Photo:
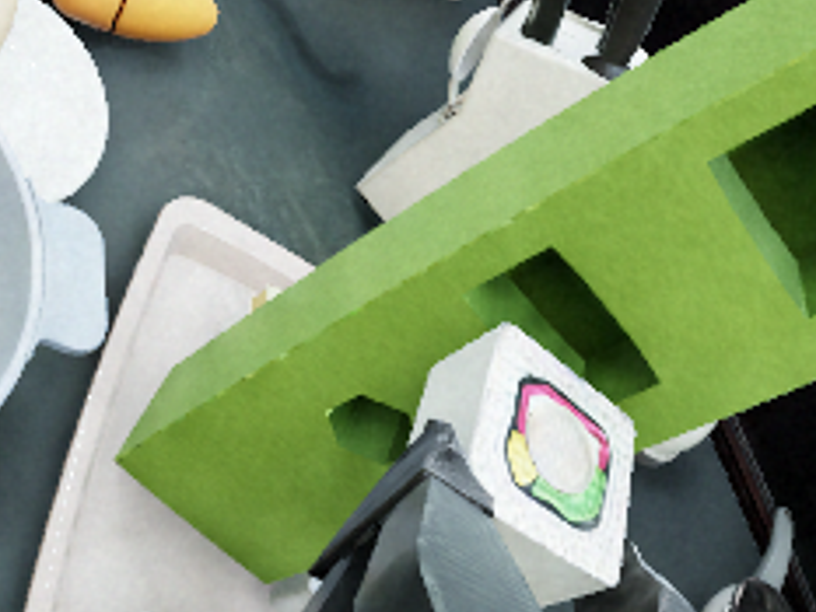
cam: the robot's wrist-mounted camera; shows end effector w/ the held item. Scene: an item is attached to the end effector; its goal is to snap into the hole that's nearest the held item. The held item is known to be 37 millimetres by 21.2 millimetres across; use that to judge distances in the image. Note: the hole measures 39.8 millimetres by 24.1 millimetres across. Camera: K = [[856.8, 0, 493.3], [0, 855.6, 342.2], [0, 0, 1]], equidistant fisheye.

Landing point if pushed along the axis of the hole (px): (545, 347)
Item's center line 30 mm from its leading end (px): (510, 523)
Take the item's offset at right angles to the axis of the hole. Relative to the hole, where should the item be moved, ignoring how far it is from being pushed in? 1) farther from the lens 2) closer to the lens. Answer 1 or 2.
2
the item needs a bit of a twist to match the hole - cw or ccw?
cw
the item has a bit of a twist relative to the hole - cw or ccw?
ccw
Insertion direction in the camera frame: [0.18, -0.63, 0.75]
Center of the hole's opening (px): (564, 339)
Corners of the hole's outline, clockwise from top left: (458, 296), (555, 243), (665, 381), (571, 421)
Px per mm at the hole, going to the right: 4.9
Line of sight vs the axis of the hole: 40°
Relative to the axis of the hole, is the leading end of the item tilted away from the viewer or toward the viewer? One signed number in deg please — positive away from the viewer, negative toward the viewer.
-8
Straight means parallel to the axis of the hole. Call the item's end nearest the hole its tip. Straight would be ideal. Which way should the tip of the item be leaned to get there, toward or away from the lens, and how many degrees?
Away from the lens, 8°
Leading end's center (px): (536, 391)
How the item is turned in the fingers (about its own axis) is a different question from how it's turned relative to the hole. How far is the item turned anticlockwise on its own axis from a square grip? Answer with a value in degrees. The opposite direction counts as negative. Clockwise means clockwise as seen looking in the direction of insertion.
+1
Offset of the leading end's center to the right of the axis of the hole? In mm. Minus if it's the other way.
-3.4
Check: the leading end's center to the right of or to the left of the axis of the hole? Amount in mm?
Left, 3.4 mm
